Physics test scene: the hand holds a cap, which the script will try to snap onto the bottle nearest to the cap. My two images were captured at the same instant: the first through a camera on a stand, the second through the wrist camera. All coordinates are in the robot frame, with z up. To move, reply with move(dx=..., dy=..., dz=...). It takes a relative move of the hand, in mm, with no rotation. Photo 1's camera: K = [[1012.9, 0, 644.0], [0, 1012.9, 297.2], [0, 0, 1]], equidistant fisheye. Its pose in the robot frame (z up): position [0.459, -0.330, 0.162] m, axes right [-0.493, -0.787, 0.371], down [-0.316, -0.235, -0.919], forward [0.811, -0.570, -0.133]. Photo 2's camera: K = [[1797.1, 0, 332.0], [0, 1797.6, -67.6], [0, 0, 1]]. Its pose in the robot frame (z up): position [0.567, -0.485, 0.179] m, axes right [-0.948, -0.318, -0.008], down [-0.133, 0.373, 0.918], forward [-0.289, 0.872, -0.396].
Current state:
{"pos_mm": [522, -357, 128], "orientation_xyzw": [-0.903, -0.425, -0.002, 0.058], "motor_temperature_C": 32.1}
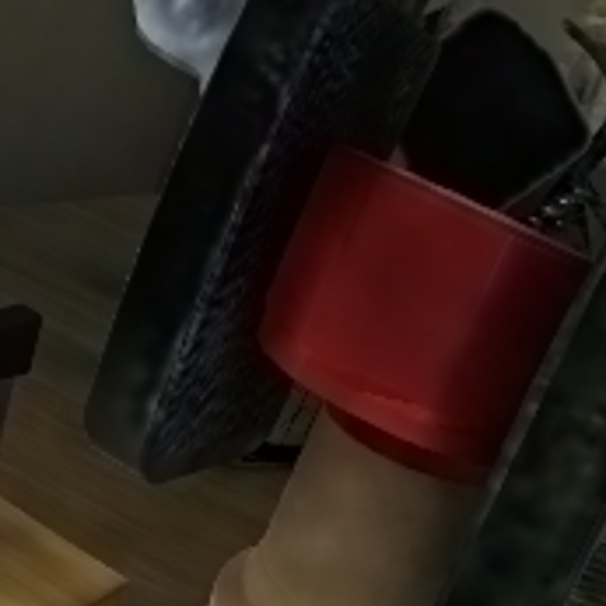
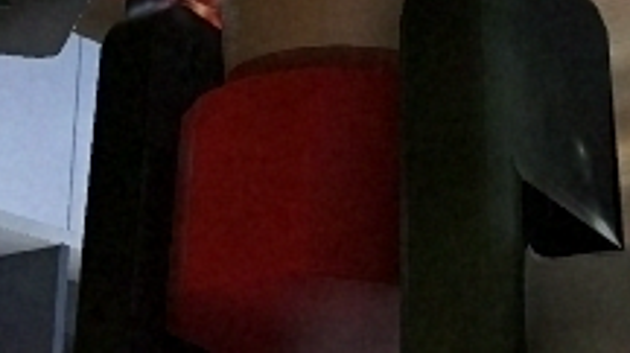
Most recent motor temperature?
32.1 C
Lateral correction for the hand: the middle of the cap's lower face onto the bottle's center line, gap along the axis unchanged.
move(dx=1, dy=-4, dz=0)
